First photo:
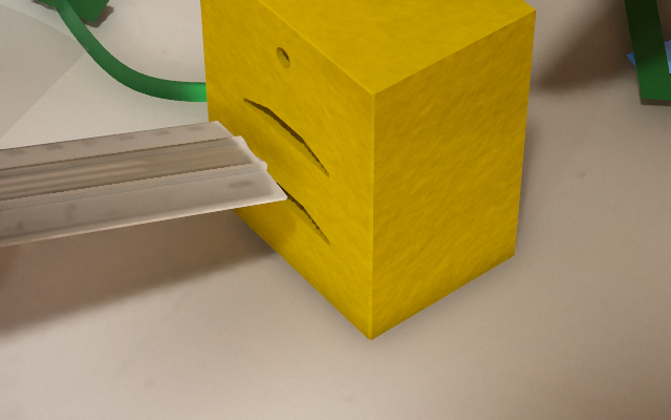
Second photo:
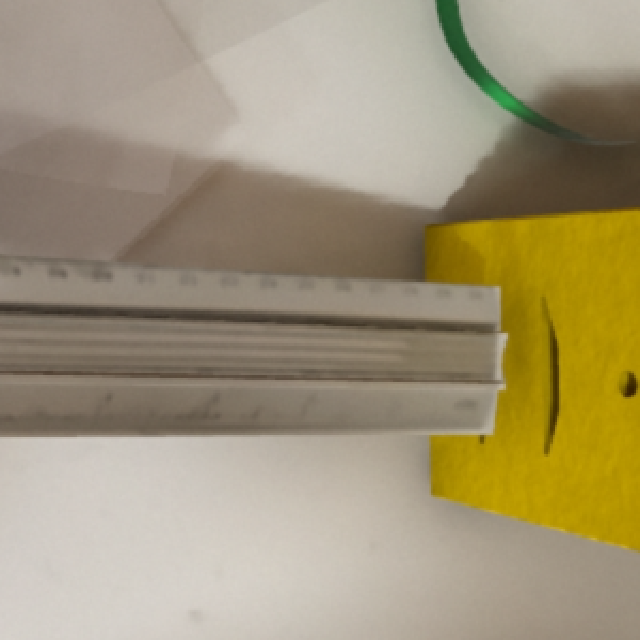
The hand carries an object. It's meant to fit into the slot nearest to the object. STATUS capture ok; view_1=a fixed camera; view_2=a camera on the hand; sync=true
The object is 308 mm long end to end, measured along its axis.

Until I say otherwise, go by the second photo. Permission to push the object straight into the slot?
Not yet. Tilt the object's tail end 3° toward the bottom of the picture and 19° to the far side, pivoting on its leading end. Move the object 4 mm toward the bottom of the picture and 6 mm to the near side. Then slide it straight in.
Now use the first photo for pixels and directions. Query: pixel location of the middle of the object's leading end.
[252, 155]
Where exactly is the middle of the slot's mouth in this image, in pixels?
[285, 131]
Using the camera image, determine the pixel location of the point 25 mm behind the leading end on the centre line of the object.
[162, 168]
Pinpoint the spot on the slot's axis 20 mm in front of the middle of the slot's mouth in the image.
[215, 167]
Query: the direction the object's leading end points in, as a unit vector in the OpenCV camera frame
[0.79, -0.14, 0.59]
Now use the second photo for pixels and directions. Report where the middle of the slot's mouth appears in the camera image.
[550, 376]
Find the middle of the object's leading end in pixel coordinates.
[499, 360]
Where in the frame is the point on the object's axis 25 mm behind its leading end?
[416, 358]
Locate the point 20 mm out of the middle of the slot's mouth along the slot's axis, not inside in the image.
[461, 380]
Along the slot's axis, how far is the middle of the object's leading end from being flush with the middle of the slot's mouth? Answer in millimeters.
7 mm
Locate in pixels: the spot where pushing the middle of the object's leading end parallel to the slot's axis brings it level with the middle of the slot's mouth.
[532, 359]
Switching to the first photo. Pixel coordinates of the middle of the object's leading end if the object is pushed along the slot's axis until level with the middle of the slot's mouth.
[277, 142]
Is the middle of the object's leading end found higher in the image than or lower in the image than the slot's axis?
Lower
